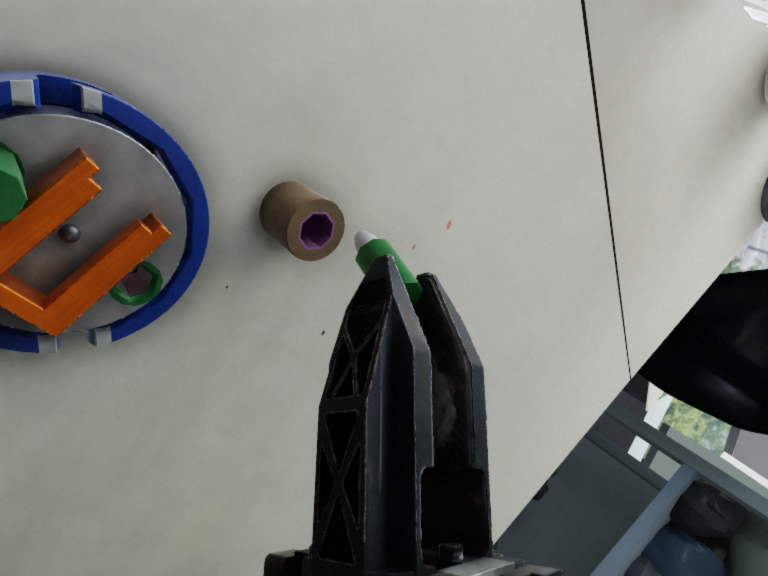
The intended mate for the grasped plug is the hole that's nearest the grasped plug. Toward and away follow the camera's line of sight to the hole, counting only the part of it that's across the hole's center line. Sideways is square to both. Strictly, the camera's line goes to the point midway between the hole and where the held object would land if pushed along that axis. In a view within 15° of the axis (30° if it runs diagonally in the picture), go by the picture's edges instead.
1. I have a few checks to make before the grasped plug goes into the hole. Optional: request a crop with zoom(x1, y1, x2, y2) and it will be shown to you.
zoom(300, 160, 430, 290)
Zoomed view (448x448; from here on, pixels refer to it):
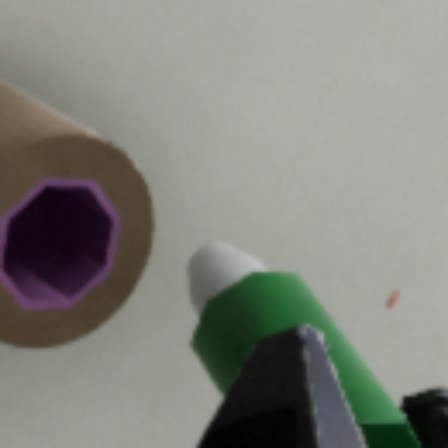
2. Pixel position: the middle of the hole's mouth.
(58, 244)
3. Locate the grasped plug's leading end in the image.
(210, 262)
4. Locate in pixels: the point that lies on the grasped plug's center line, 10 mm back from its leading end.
(256, 329)
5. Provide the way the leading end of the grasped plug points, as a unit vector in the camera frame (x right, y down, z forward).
[-0.43, -0.65, 0.63]
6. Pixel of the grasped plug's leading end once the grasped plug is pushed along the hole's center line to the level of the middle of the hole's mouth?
(92, 189)
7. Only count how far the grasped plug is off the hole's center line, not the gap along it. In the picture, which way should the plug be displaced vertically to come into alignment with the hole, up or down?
Down
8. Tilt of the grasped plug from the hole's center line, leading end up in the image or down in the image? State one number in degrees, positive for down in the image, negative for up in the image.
-16
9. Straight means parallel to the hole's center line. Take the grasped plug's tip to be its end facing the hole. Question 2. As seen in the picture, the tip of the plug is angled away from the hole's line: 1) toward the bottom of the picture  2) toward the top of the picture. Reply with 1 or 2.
2
